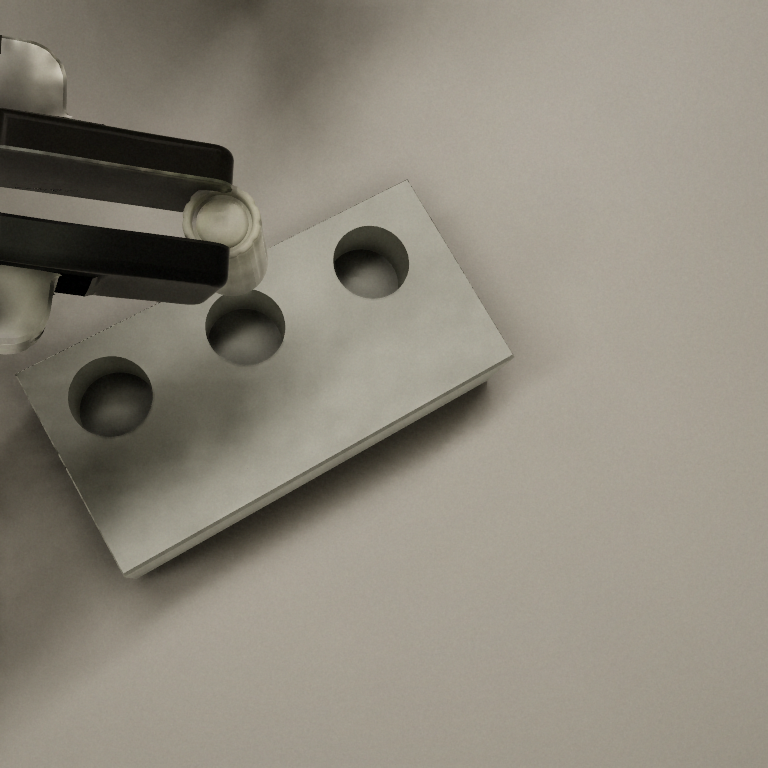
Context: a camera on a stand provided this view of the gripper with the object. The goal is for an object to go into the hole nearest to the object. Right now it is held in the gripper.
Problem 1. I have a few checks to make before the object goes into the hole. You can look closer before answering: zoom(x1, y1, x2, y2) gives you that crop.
zoom(80, 150, 400, 470)
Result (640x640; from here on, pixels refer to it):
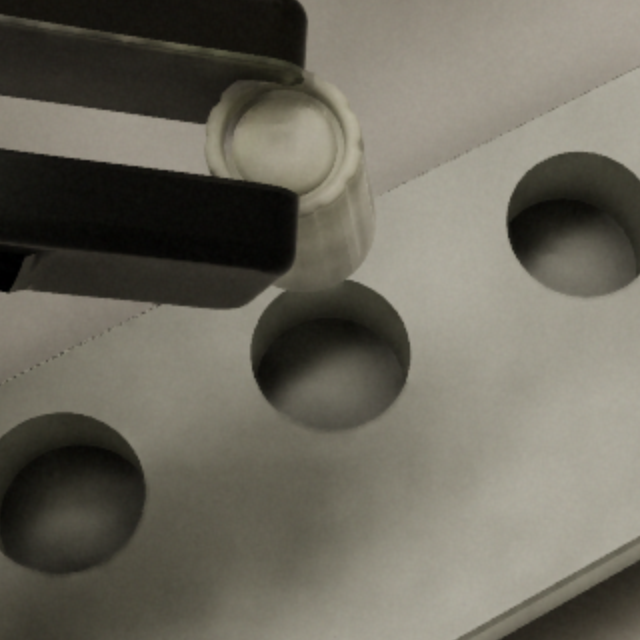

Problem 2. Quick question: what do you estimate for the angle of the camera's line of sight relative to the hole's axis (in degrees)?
15

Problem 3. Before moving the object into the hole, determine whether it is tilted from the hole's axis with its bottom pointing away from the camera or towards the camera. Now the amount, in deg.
5 deg away

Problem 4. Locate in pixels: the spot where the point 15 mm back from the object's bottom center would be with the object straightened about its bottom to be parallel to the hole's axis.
[303, 167]

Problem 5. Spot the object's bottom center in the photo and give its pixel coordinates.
[304, 222]

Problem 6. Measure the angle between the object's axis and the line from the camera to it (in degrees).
15

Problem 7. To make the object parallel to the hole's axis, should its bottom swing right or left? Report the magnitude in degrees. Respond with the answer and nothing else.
3 deg left

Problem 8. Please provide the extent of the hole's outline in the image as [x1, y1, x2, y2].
[250, 277, 410, 430]

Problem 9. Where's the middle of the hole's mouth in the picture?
[331, 353]

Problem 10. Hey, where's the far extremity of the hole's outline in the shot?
[331, 277]

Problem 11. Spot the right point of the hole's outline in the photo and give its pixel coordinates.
[410, 354]

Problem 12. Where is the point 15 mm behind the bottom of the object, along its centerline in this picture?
[293, 181]

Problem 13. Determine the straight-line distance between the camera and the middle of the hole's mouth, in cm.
23.0 cm

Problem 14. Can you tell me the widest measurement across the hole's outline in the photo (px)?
160

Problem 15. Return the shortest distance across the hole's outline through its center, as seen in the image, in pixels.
152

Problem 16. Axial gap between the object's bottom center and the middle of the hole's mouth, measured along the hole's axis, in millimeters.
35.8 mm

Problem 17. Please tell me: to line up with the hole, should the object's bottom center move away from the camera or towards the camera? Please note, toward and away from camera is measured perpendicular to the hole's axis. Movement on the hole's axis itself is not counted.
Towards

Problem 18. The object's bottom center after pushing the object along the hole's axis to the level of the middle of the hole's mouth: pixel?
[305, 323]

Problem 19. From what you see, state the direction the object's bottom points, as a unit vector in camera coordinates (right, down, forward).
[-0.09, 0.12, 0.99]
